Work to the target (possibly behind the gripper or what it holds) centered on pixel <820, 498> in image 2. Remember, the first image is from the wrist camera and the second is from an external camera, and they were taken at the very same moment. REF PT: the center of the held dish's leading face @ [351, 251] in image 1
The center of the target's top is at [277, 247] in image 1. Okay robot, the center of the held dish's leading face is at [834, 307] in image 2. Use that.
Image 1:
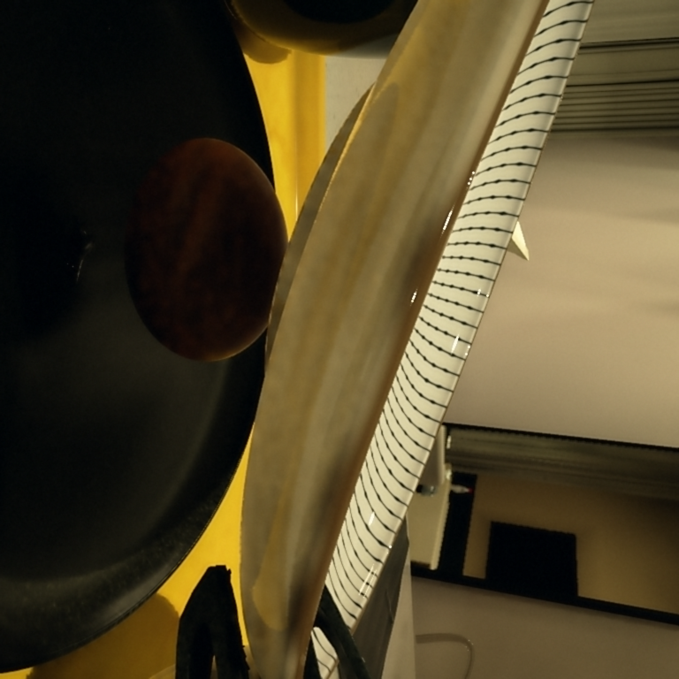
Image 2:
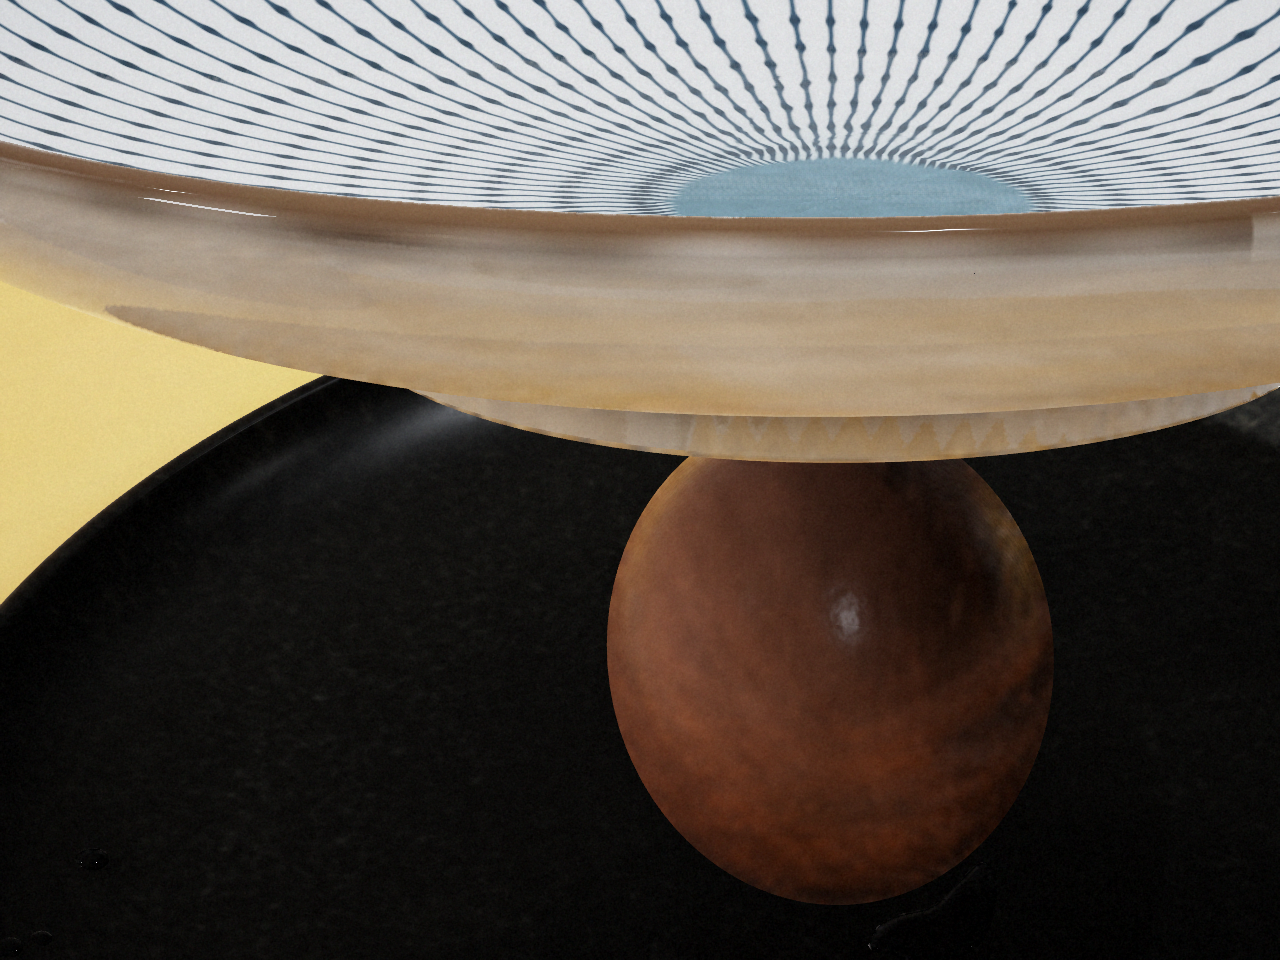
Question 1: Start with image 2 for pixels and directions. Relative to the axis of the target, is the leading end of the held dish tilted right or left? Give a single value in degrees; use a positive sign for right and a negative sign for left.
-4
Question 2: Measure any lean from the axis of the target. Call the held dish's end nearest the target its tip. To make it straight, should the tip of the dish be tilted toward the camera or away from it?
The tip should be tilted 16° away from the camera.
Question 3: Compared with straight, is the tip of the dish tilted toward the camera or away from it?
The tip is tilted 16° toward the camera.
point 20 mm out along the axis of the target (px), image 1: [351, 249]
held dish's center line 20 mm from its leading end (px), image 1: [428, 278]
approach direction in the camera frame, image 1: [-0.95, -0.07, 0.29]
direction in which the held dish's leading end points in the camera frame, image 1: [-0.91, -0.35, 0.24]
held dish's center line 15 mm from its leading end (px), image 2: [838, 141]
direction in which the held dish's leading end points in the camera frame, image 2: [0.00, 0.94, 0.34]
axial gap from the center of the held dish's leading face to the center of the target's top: 21 mm
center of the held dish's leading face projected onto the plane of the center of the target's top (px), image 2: [842, 496]
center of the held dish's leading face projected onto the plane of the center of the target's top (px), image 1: [274, 249]
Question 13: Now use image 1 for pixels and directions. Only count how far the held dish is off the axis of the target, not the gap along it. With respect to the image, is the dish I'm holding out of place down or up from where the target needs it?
down
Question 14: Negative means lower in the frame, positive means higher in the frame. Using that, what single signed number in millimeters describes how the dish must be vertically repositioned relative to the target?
+1 mm
